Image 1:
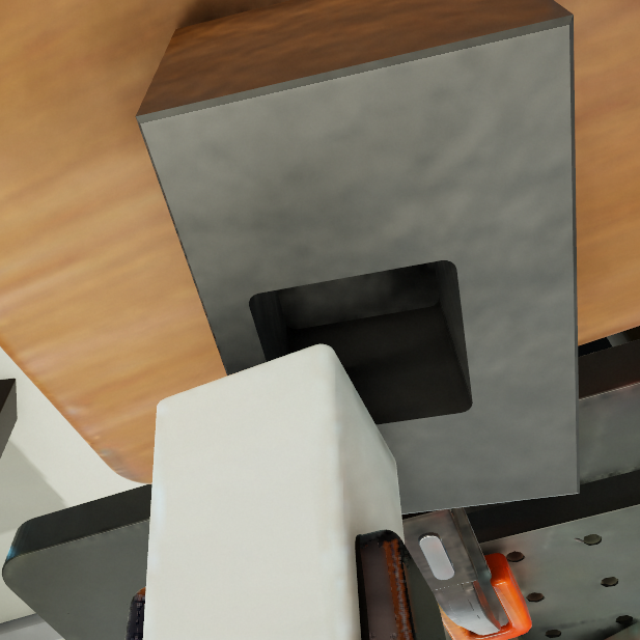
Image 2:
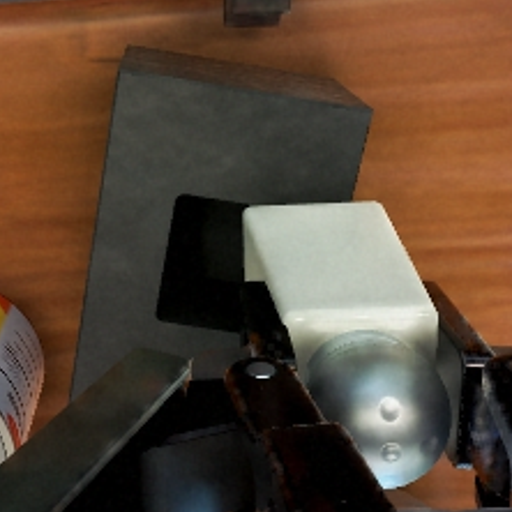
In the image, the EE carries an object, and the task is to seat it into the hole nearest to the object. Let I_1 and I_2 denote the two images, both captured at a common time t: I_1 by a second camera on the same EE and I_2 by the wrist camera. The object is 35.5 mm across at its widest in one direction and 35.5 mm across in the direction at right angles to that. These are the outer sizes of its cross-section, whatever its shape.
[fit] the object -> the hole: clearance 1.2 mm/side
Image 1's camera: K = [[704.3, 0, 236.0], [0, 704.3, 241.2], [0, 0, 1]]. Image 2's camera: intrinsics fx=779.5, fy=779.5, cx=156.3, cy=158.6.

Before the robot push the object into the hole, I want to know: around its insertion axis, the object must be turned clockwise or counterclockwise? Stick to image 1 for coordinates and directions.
Clockwise
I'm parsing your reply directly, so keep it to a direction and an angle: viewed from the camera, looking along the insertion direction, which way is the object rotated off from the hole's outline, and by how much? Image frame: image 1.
counterclockwise 12°
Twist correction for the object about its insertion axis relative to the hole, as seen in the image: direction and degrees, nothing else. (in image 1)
clockwise 12°
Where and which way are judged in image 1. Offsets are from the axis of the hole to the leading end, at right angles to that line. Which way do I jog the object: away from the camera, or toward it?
toward
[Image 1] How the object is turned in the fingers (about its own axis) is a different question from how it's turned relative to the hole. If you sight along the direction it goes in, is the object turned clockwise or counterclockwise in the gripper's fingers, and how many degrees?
Counterclockwise, 2 degrees
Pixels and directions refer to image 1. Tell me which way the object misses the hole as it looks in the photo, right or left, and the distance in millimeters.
Left, 17.5 millimeters
